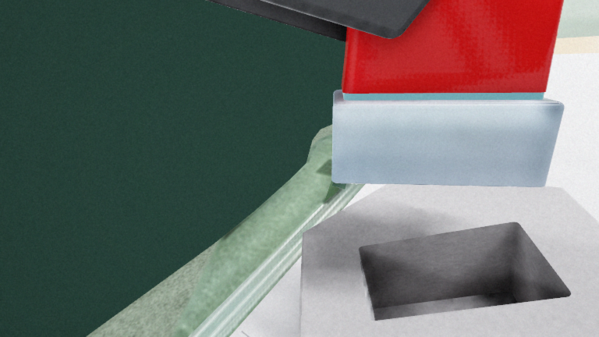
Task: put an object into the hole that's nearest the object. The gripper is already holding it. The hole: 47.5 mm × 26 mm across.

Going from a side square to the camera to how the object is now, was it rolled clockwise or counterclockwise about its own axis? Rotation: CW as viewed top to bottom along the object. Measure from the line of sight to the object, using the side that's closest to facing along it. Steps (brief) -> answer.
Across its bottom, its midline runs from [332, 166] to [519, 168]
Square to the camera, that would run from [335, 158] to [529, 177]
So it's rolled about 15° counterclockwise
Answer: counterclockwise
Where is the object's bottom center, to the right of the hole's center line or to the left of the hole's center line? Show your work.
Bottom at [423, 167], hole at [448, 267]
Gap along the axis ≈ 30.1 mm
Pushed straight in, it lands at [430, 251]
Its miss has a component of 17.0 px left
Scale that way ≈ 3.79 px/mm
Offset = 17.0 / 3.79 = 4.5 mm
Answer: left
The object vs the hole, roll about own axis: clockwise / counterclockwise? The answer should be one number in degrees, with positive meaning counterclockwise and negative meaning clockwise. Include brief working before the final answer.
Across its bottom, its midline runs from [332, 166] to [519, 168]
Matched to the hole, that would run from [332, 166] to [517, 167]
So it's rolled about 2° clockwise
Answer: -2
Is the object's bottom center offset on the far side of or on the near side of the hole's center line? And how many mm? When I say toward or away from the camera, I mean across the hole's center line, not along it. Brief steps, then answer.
Bottom at [423, 167], hole at [448, 267]
Gap along the axis ≈ 30.1 mm
Pushed straight in, it lands at [430, 251]
Its miss has a component of 15.3 px to the far side
Scale that way ≈ 2.74 px/mm
Offset = 15.3 / 2.74 = 5.6 mm
Answer: far side, 5.6 mm
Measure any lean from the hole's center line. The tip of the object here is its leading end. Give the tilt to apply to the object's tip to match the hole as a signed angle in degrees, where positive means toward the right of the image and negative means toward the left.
+10°
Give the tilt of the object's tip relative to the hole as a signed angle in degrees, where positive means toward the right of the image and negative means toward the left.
-10°
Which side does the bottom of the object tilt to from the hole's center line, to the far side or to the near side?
near side
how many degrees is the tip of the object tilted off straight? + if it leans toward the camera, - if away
+16°
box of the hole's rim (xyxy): [357, 221, 574, 321]
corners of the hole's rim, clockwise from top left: [357, 246], [517, 221], [574, 296], [369, 321]
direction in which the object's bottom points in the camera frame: [0.02, 0.94, 0.34]
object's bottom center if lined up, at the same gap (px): [444, 179]
